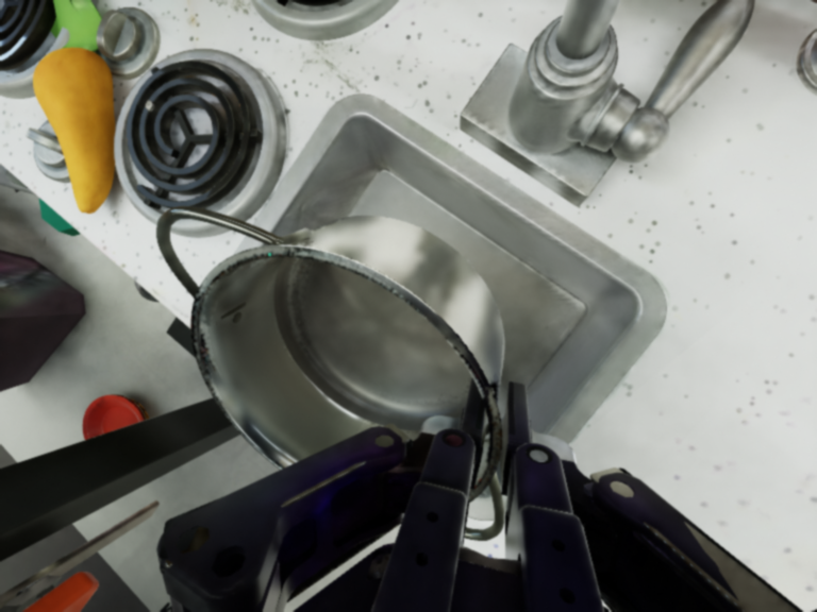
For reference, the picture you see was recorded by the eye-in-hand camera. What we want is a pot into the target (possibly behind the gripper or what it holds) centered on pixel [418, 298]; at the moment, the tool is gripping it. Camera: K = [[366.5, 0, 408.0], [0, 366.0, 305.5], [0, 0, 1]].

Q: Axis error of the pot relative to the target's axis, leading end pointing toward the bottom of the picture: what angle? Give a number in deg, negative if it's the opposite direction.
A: -29.0
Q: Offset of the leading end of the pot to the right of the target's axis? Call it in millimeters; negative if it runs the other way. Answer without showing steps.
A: -7
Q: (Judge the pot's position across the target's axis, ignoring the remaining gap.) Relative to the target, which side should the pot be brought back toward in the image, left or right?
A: Right
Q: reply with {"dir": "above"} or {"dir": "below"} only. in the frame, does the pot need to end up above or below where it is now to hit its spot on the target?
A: {"dir": "above"}
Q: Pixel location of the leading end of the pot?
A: (390, 323)
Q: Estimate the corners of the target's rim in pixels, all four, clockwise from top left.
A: (354, 105), (652, 302), (488, 507), (228, 295)
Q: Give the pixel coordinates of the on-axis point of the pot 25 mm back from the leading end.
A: (369, 351)
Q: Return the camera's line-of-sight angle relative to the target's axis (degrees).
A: 8.7
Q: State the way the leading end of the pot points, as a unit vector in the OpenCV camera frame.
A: [0.34, -0.47, 0.81]
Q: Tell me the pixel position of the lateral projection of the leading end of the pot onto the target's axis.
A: (404, 295)
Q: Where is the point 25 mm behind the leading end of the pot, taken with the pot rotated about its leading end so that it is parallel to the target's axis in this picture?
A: (377, 325)
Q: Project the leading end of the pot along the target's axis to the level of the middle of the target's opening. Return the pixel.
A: (407, 320)
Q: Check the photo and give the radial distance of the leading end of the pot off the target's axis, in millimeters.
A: 16
